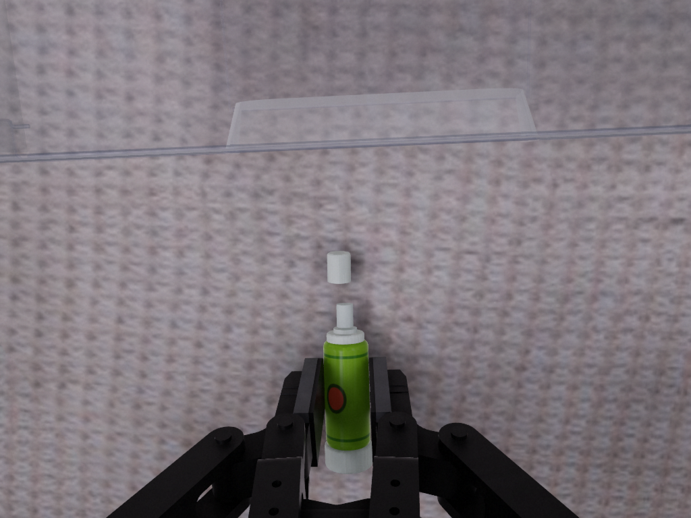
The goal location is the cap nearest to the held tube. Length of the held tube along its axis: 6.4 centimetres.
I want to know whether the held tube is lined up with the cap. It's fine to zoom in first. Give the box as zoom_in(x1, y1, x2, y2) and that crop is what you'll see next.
zoom_in(260, 230, 420, 390)
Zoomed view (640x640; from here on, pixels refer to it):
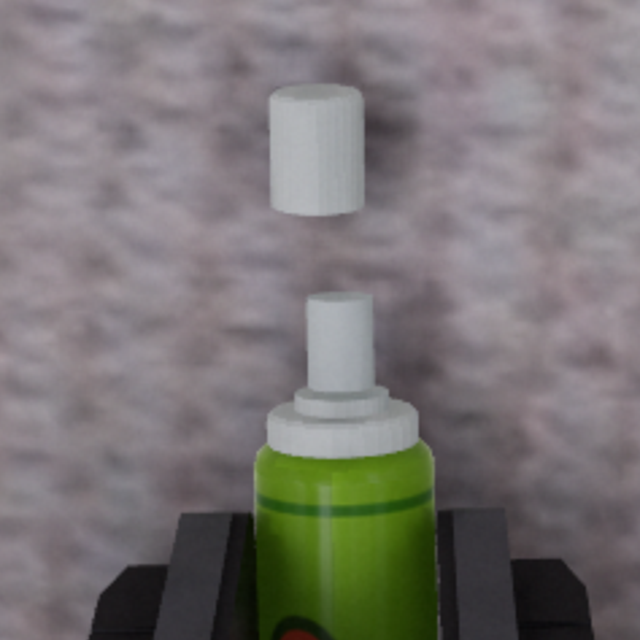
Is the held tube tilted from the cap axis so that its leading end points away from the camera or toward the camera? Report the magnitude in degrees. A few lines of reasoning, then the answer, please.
Leading end at (339, 296)
30 mm back along its center line: (348, 600)
If it were straight, that would be at (344, 587)
The difference has a component of 15.2 px toward the camera
At about 4.1 px/mm, that's 15.2 / 4.1 = 3.7 mm
Its back end leans asin(3.7 / 30) = 7° that way, so its leading end points away from the camera
So: Away, 7°
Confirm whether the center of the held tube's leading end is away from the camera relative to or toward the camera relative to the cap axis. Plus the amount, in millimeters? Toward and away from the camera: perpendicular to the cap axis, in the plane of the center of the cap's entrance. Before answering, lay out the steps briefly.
Leading end at (339, 296), cap at (318, 204)
Gap along the axis ≈ 8.1 mm
Pushed straight in, it lands at (338, 215)
Its miss has a component of 11.3 px toward the camera
Scale that way ≈ 2.37 px/mm
Offset = 11.3 / 2.37 = 4.8 mm
So: Toward, 4.8 mm
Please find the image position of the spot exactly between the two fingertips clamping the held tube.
(345, 632)
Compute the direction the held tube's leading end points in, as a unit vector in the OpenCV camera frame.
[-0.03, -1.00, -0.07]
